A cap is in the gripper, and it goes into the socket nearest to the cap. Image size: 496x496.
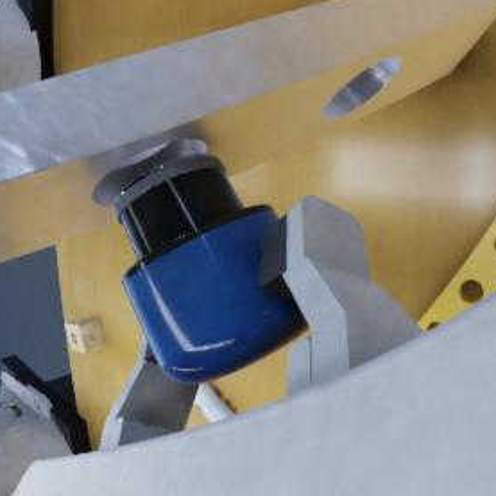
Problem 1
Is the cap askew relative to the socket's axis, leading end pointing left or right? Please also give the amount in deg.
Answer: 1 deg right

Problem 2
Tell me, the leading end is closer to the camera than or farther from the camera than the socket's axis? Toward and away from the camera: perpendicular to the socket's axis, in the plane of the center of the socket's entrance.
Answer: farther
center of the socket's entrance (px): (150, 175)
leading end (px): (165, 183)
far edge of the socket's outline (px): (159, 192)
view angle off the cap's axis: 71 deg
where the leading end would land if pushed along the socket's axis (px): (162, 176)
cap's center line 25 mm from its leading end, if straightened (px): (209, 265)
